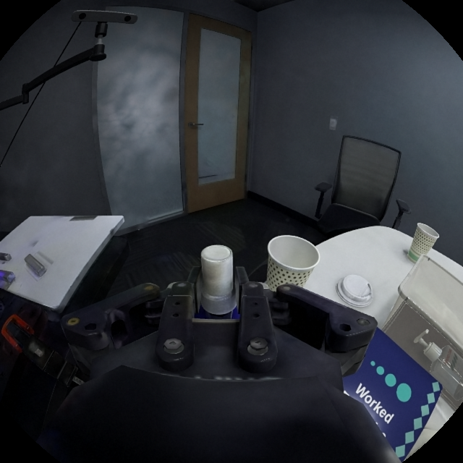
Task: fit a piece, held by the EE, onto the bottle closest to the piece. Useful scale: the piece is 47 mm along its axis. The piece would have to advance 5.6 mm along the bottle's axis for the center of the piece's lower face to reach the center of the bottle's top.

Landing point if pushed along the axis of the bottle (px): [219, 305]
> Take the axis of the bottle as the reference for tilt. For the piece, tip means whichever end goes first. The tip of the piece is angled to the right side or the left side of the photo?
It is angled to the right side.
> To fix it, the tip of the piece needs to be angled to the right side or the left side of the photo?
It needs to be angled to the left side.
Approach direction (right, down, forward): [-0.04, 0.86, 0.51]
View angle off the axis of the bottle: 38 degrees
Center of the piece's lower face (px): [219, 301]
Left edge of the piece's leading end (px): [201, 301]
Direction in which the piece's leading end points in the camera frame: [0.00, 0.90, 0.43]
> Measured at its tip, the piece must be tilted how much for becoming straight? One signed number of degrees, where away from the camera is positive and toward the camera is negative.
+5°
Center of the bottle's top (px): [219, 305]
